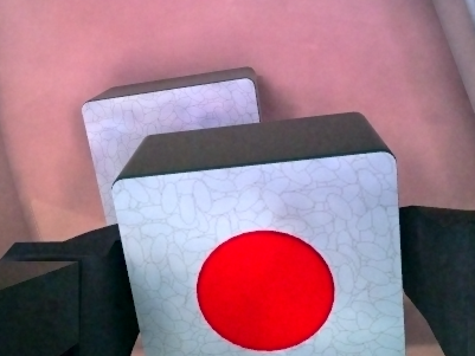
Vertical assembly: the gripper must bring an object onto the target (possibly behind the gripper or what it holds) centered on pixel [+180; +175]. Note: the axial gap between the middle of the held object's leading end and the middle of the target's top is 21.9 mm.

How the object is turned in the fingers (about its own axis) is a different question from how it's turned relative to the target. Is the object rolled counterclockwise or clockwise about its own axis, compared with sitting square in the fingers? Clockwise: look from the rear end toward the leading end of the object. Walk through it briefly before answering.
Across its leading end, its midline runs from [158, 235] to [371, 214]
Square in the fingers, that would run from [158, 231] to [371, 218]
So it's rolled about 2° counterclockwise
Answer: Counterclockwise
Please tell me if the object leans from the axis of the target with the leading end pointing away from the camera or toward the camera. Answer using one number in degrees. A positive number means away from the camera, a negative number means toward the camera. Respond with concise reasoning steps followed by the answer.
Leading end at [263, 225]
20 mm back along its center line: [264, 288]
If it were straight, that would be at [264, 282]
The difference has a component of 6.3 px away from the camera
At about 6.63 px/mm, that's 6.3 / 6.63 = 1.0 mm
Its rear end leans asin(1.0 / 20) = 3° that way, so its leading end points toward the camera
Answer: -3
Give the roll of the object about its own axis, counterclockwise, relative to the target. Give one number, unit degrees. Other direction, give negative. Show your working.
Across its leading end, its midline runs from [158, 235] to [371, 214]
Matched to the target, that would run from [159, 237] to [371, 212]
So it's rolled about 2° clockwise
Answer: -2
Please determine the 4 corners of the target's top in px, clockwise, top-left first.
[77, 102], [254, 75], [279, 246], [113, 265]
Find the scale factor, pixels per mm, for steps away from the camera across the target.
4.5
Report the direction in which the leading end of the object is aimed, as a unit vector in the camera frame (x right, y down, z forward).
[0.06, -0.29, 0.96]
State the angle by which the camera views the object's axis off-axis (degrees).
25°
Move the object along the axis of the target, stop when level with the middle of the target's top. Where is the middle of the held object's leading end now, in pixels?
[262, 184]
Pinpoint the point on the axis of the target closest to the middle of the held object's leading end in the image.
[163, 213]
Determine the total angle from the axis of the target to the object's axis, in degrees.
3°
